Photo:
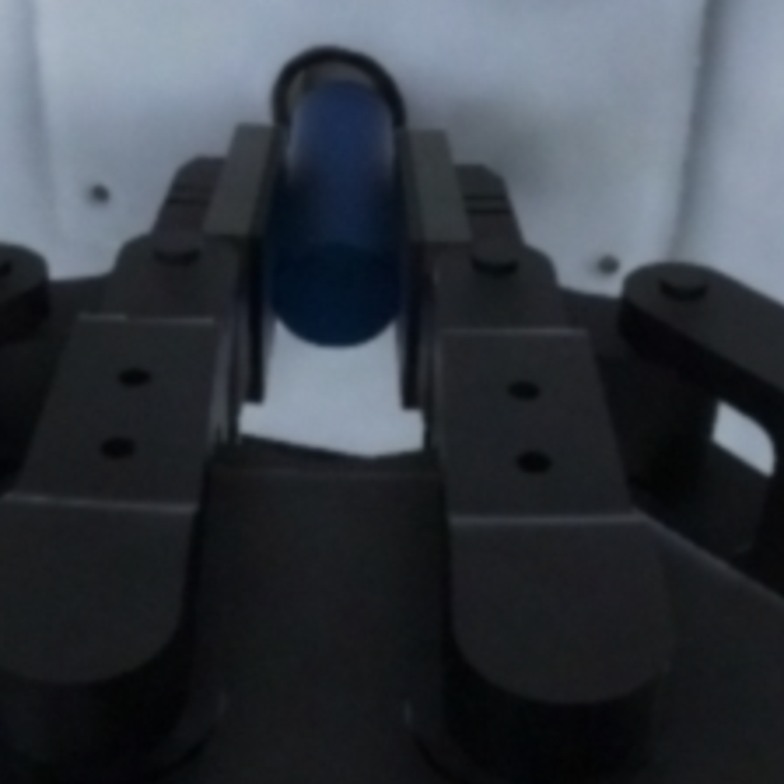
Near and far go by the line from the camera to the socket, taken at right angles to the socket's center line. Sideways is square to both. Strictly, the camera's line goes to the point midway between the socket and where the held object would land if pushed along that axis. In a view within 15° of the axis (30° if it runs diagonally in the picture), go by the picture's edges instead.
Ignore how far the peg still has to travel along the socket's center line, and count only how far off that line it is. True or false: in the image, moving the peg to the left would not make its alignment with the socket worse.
True
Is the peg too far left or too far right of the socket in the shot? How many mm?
Right, 1.8 mm
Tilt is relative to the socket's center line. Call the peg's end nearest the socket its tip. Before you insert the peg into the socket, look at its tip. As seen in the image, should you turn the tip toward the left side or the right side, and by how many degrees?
The right side, 12 degrees
